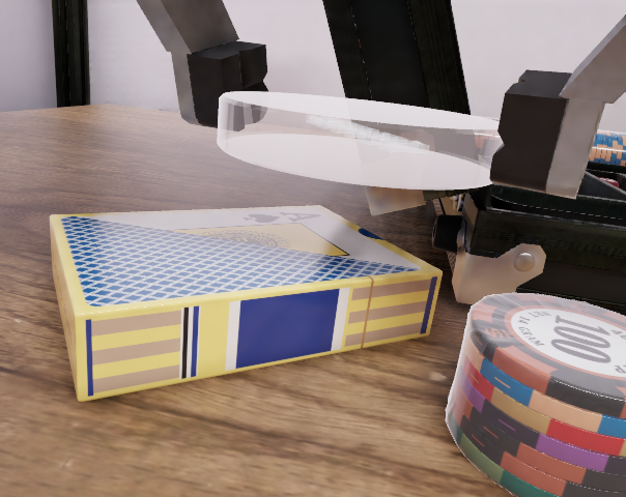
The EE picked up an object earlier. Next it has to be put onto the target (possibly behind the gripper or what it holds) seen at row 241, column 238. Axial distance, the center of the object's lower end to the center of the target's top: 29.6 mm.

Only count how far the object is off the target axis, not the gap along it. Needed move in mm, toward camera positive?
-20.6 mm
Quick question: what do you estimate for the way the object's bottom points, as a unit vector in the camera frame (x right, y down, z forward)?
[-0.10, 0.94, 0.34]
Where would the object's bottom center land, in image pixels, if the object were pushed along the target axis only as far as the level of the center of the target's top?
[338, 279]
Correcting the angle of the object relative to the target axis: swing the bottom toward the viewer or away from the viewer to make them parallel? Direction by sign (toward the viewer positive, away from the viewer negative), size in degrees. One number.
0
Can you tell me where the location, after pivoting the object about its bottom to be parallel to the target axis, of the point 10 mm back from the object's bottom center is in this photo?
[362, 109]
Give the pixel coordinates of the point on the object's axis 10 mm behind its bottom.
[362, 109]
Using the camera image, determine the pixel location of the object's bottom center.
[355, 155]
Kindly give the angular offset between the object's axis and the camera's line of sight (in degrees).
81°
